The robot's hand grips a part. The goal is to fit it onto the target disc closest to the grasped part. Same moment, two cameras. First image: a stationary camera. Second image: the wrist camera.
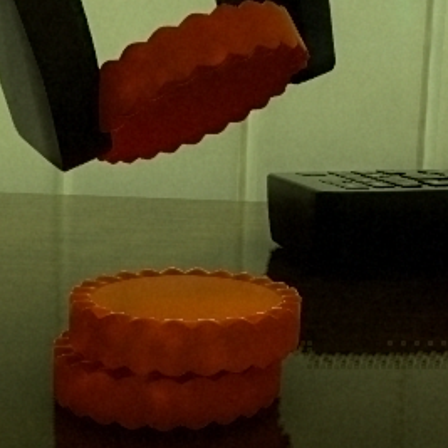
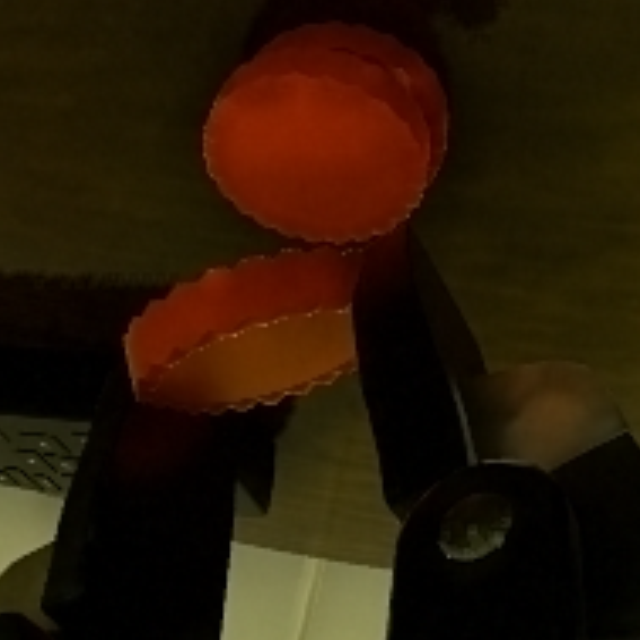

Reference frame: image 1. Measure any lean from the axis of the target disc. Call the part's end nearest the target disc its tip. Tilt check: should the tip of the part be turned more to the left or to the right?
left

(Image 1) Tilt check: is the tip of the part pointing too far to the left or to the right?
right

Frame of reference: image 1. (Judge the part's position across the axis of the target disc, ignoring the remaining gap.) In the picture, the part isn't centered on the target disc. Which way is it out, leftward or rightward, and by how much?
Rightward, 1.7 mm

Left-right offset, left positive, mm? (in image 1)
-1.7 mm

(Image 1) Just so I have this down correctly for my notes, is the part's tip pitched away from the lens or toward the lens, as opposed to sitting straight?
Toward

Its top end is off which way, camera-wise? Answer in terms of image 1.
Away from the camera.
